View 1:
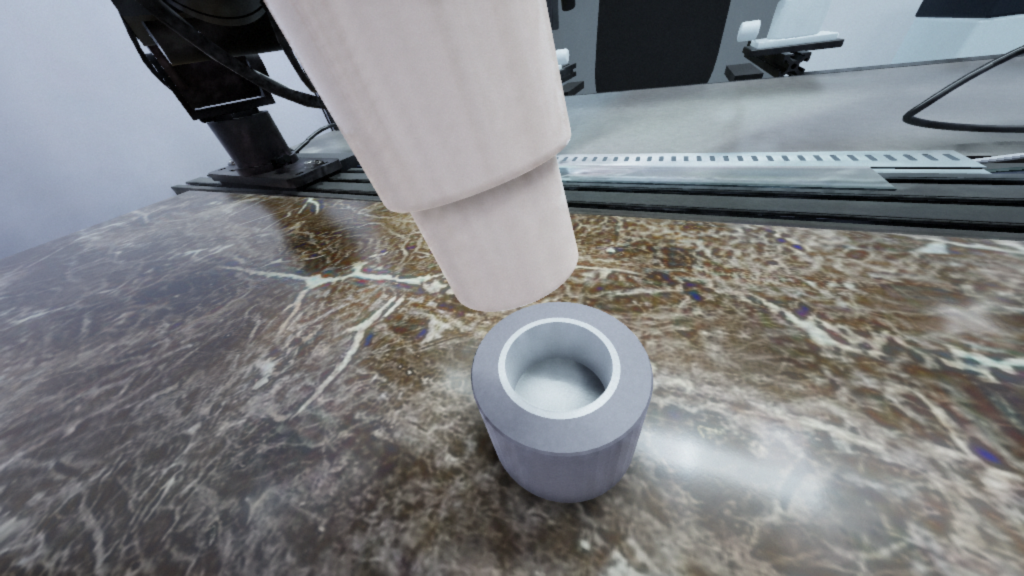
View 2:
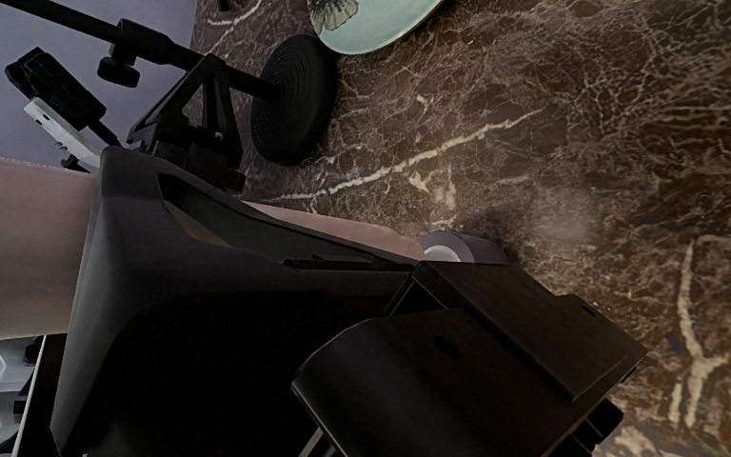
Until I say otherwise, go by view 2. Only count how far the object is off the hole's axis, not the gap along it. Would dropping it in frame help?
Yes
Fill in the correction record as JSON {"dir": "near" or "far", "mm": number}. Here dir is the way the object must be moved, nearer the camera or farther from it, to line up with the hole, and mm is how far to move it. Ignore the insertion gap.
{"dir": "far", "mm": 6.2}
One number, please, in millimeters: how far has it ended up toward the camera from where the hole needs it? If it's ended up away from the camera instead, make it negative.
+6.2 mm
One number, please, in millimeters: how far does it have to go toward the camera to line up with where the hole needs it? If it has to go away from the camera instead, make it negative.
-6.2 mm
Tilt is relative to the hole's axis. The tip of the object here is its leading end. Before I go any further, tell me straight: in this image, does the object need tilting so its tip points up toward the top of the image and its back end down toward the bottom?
No
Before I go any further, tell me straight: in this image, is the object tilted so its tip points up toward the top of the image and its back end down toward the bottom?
Yes
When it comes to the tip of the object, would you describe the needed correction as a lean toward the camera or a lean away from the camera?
Toward
